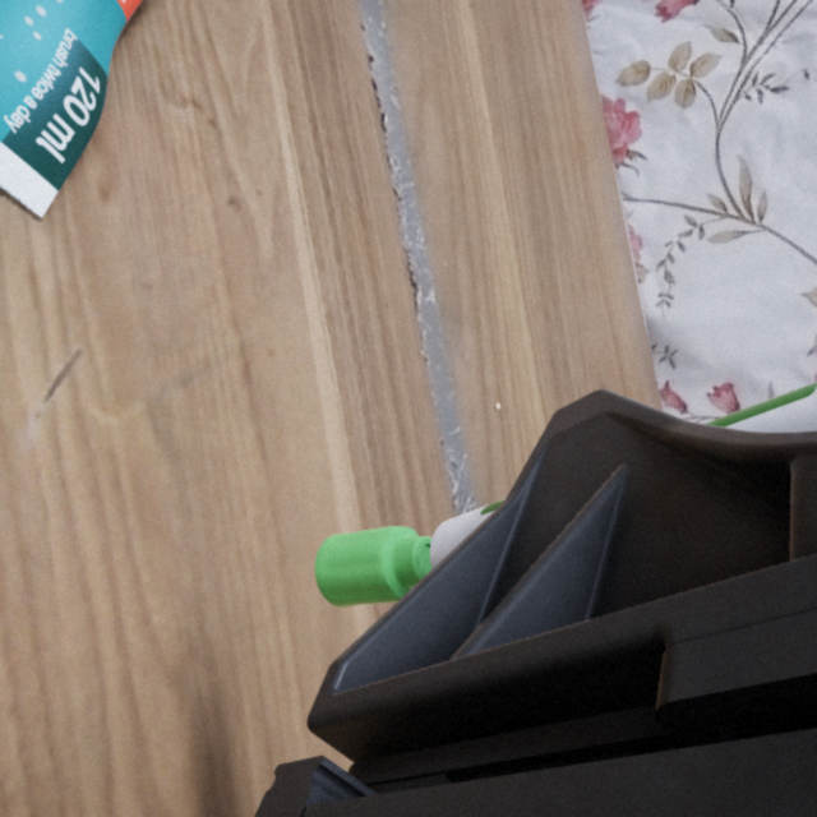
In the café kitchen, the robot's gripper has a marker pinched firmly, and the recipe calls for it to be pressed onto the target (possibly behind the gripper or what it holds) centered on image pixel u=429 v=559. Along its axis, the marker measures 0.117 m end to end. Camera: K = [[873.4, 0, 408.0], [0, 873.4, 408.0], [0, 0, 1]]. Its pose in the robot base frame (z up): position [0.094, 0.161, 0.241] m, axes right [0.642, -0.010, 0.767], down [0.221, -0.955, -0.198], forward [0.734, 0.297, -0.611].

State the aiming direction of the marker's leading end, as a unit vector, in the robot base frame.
[0.23, -0.09, -0.97]
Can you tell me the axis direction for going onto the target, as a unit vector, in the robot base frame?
[0.00, 0.00, -1.00]
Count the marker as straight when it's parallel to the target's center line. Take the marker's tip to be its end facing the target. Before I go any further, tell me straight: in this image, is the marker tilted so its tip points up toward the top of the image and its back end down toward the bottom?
No
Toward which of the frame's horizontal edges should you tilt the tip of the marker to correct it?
Toward the top edge
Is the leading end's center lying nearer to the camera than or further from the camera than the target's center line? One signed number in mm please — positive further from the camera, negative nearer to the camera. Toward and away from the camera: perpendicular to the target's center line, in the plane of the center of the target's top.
-8.2
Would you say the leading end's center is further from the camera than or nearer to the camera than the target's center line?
nearer
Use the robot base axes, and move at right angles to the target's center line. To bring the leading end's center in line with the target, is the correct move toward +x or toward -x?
+x
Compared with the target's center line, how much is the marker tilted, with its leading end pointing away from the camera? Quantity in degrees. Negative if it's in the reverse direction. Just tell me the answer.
12
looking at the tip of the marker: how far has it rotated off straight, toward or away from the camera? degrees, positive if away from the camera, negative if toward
+12°
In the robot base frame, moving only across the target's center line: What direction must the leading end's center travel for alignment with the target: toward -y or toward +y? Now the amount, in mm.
+y, 2.2 mm
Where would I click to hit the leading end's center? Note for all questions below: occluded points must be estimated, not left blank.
[461, 560]
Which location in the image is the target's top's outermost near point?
[414, 561]
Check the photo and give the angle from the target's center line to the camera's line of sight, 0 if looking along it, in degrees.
52°
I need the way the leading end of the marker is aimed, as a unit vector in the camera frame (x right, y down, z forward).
[-0.60, 0.33, 0.73]
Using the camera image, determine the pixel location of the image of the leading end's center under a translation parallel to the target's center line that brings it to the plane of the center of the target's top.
[406, 566]
